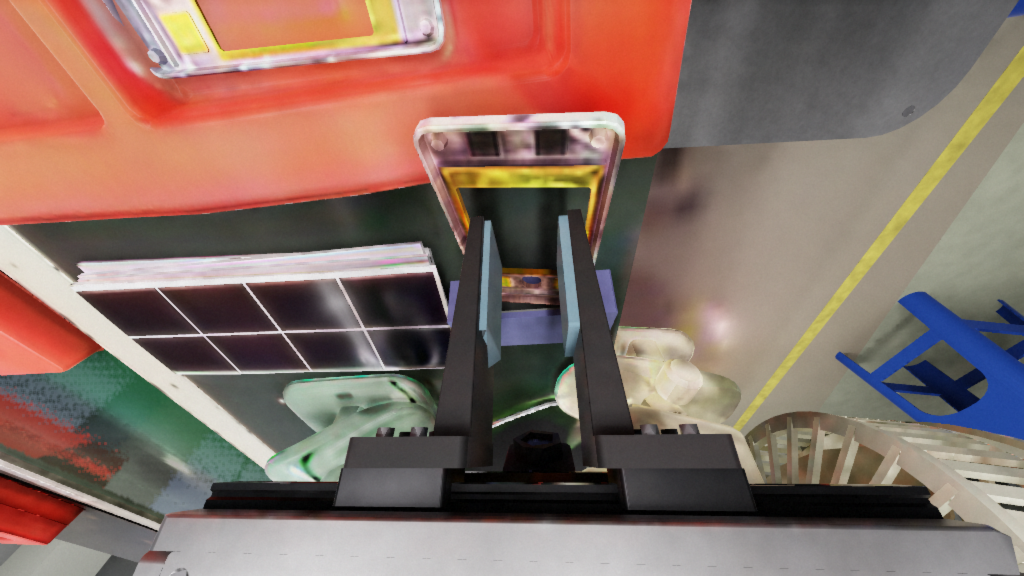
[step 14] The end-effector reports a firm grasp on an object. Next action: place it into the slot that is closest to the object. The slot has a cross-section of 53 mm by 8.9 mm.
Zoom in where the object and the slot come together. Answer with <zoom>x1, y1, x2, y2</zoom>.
<zoom>330, 100, 620, 390</zoom>
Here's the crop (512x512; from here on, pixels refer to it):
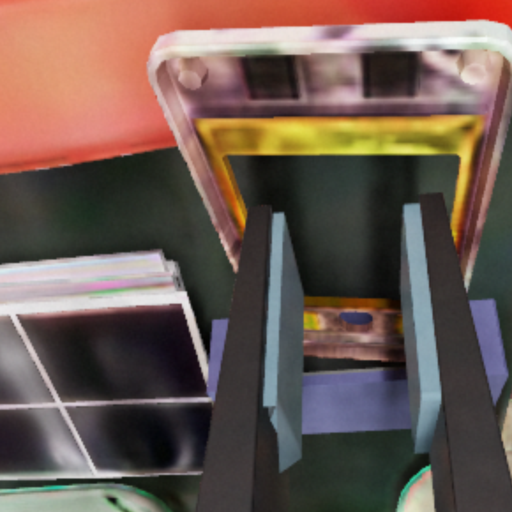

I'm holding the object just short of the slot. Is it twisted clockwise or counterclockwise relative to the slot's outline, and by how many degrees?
Clockwise, 7 degrees.

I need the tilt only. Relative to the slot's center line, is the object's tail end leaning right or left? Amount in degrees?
Right, 1°

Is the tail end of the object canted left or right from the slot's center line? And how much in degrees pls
Right, 1°

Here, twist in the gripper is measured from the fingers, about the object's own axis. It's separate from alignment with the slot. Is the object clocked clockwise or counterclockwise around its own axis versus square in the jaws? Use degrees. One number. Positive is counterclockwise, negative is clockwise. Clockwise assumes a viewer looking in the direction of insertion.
-6
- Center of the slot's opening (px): [352, 354]
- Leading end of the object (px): [359, 351]
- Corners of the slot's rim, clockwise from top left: [259, 346], [446, 334], [450, 363], [258, 375]
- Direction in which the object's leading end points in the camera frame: [0.11, 0.45, 0.89]
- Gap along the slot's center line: 1.4 mm
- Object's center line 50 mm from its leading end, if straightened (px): [341, 245]
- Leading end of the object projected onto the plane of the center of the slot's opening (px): [359, 354]
